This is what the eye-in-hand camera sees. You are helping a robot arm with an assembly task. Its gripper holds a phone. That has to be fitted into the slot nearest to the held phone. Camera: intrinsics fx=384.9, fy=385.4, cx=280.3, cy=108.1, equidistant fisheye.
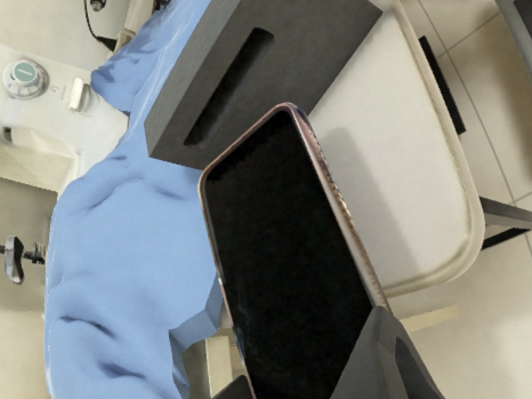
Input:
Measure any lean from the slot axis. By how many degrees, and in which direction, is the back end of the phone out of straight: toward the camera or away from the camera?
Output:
4°, away from the camera

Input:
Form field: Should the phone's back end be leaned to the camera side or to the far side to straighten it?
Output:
The back end should be leaned 4° to the camera side.

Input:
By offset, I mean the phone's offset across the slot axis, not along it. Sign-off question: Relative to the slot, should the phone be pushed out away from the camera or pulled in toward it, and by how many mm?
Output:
In toward the camera, 23.8 mm

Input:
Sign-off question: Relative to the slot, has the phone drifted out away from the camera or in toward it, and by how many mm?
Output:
Out away from the camera, 23.8 mm

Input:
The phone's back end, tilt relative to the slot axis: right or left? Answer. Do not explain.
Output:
Left

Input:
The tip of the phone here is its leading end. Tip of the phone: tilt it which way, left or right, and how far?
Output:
6° to the left

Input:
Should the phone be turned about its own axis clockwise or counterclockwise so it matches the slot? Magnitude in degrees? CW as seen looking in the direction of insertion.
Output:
Counterclockwise, 10 degrees

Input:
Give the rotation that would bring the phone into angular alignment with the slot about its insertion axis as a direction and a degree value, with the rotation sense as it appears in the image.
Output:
anticlockwise 10 deg
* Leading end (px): x=243, y=140
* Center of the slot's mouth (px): x=226, y=93
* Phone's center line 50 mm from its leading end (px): x=265, y=211
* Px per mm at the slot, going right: 1.8
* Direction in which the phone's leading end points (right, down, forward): [-0.28, -0.66, 0.70]
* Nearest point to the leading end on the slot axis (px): x=234, y=109
